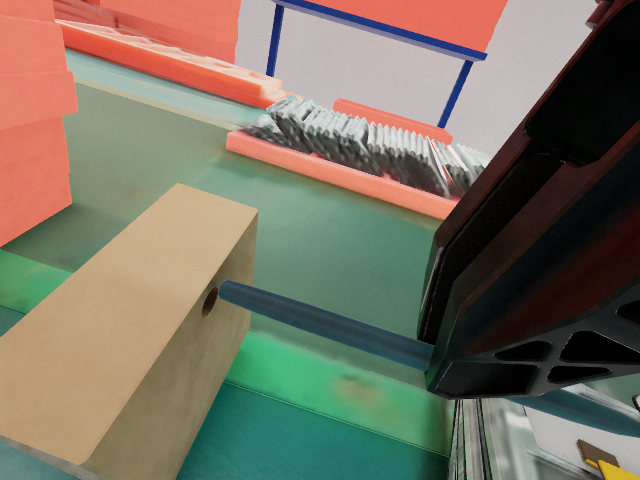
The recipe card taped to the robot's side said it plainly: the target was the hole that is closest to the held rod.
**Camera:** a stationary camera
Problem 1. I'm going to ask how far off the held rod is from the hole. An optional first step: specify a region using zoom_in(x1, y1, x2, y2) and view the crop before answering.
zoom_in(160, 200, 320, 360)
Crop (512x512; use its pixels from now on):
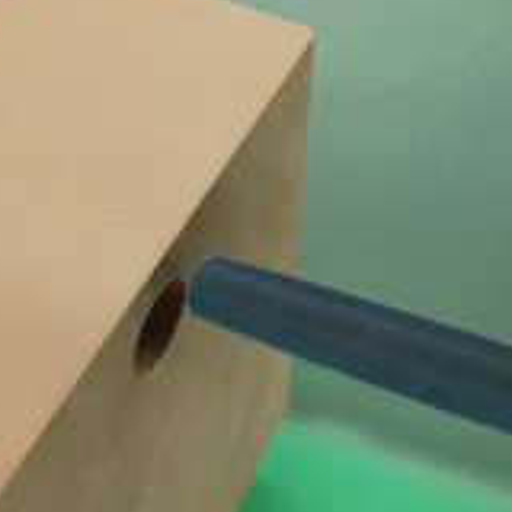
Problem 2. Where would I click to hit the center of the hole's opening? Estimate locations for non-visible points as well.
(160, 326)
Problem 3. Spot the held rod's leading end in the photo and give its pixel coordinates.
(194, 281)
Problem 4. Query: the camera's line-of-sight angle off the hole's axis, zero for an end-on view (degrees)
72
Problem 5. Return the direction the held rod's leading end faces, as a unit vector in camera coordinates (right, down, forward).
[-0.95, -0.32, 0.02]
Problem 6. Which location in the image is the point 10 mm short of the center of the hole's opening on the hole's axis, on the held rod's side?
(273, 366)
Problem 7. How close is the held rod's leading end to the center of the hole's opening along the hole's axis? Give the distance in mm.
3 mm
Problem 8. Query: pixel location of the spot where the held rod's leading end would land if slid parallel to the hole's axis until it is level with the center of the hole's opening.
(163, 270)
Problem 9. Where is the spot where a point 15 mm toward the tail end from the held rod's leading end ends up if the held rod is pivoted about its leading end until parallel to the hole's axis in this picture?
(373, 343)
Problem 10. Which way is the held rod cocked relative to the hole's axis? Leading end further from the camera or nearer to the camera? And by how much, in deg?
2 degrees nearer
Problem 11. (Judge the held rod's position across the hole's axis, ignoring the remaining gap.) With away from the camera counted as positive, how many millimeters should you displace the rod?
5 mm
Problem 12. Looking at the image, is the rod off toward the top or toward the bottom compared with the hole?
It's off toward the top of the image.
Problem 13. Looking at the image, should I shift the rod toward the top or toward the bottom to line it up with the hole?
Shift it toward the bottom of the image.
